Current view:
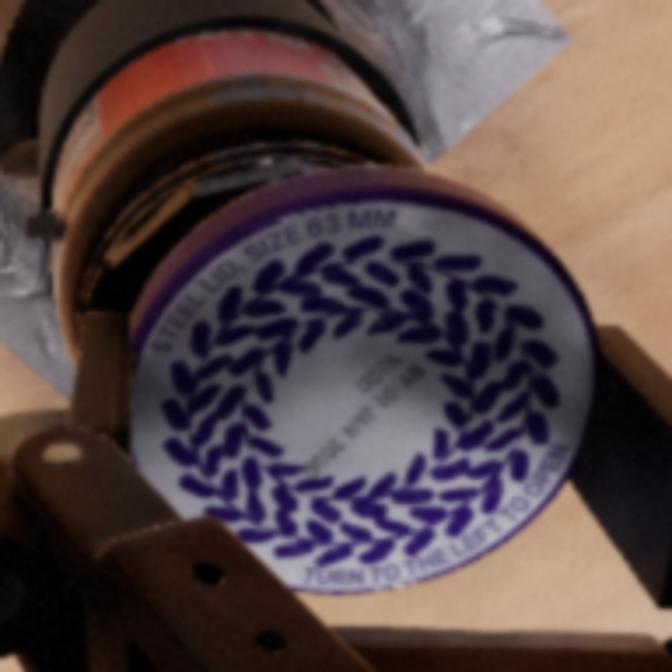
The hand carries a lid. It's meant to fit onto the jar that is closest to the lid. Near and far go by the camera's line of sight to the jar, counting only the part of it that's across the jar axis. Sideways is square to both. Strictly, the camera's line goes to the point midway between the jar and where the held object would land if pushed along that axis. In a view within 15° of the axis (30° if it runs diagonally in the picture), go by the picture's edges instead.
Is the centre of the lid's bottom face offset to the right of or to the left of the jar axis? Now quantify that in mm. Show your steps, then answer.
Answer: Leading end at [346, 375], jar at [283, 362]
Gap along the axis ≈ 5.3 mm
Pushed straight on, it lands at [338, 357]
Its miss has a component of 53.0 px right
Scale that way ≈ 6.75 px/mm
Offset = 53.0 / 6.75 = 7.9 mm
Answer: Right, 7.9 mm

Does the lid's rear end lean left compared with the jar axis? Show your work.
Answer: Leading end at [346, 375]
10 mm back along its center line: [359, 414]
If it were straight, that would be at [362, 411]
The difference has a component of 3.5 px left
At about 7.4 px/mm, that's 3.5 / 7.4 = 0.5 mm
Its rear end leans asin(0.5 / 10) = 3° that way, so its leading end points right
Answer: Yes

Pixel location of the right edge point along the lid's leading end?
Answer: [571, 298]

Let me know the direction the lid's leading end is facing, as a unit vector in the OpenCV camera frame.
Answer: [0.01, -0.44, 0.90]
